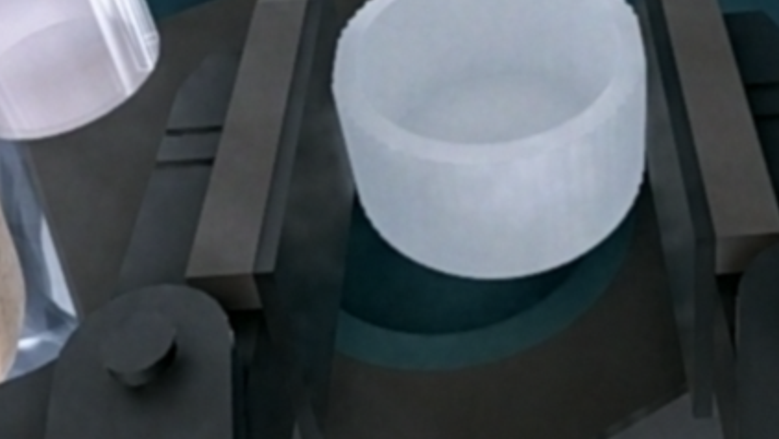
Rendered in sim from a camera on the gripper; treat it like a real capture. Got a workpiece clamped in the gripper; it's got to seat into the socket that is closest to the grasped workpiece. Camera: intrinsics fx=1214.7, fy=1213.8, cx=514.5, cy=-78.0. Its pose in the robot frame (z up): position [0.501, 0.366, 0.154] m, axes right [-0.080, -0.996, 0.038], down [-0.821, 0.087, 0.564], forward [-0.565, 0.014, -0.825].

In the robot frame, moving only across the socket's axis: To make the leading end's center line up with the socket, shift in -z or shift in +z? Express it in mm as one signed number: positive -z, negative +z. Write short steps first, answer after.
Move right ≈ -6.4 mm, along [0.00, -1.00, -0.09]
Move away from the camera ≈ 2.5 mm, along [0.00, 0.09, -1.00]
z: -6.4 × -0.09 + 2.5 × -1.0 = -1.9 mm
Answer: +1.9
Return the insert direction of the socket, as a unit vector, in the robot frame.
[-1.00, 0.00, 0.00]
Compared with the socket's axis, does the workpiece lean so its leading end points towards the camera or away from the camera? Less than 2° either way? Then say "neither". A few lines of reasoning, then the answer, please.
Leading end at [501, 171]
10 mm back along its center line: [493, 103]
If it were straight, that would be at [493, 102]
The difference has a component of 0.7 px towards the camera
At about 6.65 px/mm, that's 0.7 / 6.65 = 0.1 mm
Its tail end leans asin(0.1 / 10) = 1° that way, so its leading end points away from the camera
Answer: neither
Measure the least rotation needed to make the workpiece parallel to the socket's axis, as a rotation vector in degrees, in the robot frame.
[0, 1, 1]
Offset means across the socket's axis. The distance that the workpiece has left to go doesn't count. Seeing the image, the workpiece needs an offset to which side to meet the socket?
The left
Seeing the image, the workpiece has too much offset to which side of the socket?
The right
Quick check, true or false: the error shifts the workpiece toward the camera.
True
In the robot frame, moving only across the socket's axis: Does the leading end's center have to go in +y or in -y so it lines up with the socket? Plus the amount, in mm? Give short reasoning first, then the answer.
Move right ≈ -6.4 mm, along [0.00, -1.00, -0.09]
Move away from the camera ≈ 2.5 mm, along [0.00, 0.09, -1.00]
y: -6.4 × -1.0 + 2.5 × 0.09 = 6.6 mm
Answer: +y, 6.6 mm
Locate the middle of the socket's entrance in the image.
[448, 208]
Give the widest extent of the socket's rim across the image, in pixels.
301 px
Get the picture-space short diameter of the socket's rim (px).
226 px
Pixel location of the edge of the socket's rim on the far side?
[436, 106]
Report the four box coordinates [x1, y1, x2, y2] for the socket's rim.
[298, 104, 598, 335]
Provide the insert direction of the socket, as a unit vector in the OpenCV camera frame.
[0.08, 0.82, 0.57]
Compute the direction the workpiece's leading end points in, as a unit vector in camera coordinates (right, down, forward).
[0.07, 0.82, 0.57]
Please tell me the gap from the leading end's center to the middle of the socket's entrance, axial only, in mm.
7.1 mm
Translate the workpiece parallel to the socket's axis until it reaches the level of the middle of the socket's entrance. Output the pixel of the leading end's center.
[506, 216]
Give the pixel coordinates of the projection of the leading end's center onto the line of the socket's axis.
[440, 163]
